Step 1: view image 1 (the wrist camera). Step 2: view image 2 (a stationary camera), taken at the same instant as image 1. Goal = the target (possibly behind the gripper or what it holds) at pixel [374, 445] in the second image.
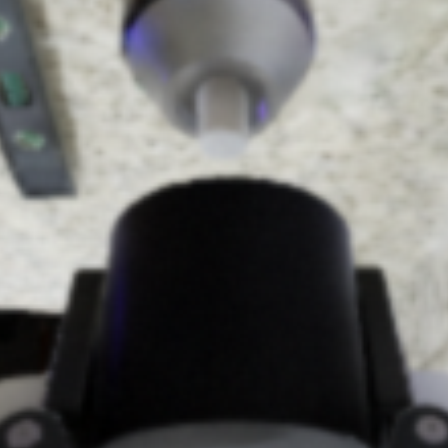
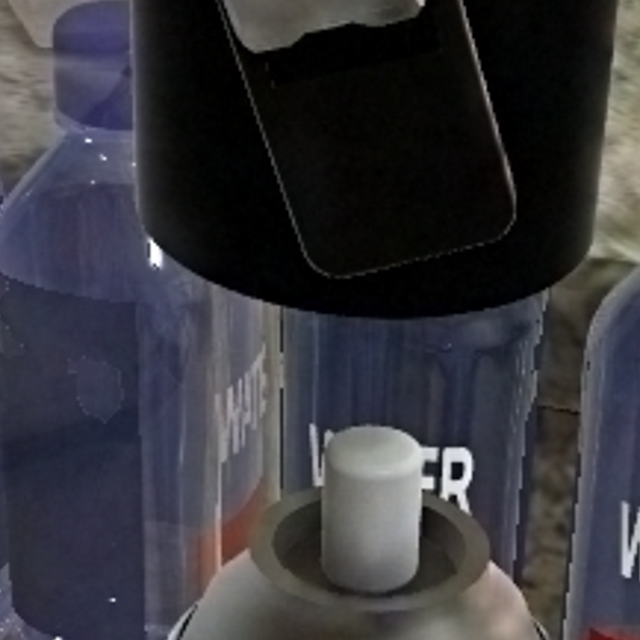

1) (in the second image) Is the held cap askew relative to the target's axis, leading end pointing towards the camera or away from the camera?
away
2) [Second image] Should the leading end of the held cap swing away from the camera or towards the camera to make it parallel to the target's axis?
towards
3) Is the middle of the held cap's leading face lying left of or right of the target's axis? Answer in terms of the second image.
left
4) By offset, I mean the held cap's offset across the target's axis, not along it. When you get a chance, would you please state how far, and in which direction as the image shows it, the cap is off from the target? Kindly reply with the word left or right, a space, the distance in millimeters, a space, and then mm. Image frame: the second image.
left 1.7 mm
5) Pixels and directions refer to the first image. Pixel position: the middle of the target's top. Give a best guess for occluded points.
[223, 146]
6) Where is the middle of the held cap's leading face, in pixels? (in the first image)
[231, 249]
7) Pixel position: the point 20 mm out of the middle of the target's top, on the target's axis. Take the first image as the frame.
[226, 215]
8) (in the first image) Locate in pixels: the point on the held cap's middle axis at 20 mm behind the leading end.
[232, 333]
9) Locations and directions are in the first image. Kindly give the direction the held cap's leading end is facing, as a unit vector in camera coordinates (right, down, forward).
[-0.03, -0.84, 0.54]
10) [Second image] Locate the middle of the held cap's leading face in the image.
[368, 209]
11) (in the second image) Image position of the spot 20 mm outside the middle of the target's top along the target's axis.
[380, 294]
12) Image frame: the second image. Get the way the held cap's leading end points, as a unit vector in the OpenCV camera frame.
[-0.12, 0.78, 0.61]
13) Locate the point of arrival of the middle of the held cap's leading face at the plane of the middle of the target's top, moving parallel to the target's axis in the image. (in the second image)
[359, 442]
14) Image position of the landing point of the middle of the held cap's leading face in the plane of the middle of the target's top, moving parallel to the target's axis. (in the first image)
[226, 142]
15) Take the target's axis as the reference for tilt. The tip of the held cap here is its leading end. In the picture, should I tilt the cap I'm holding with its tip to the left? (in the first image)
Yes
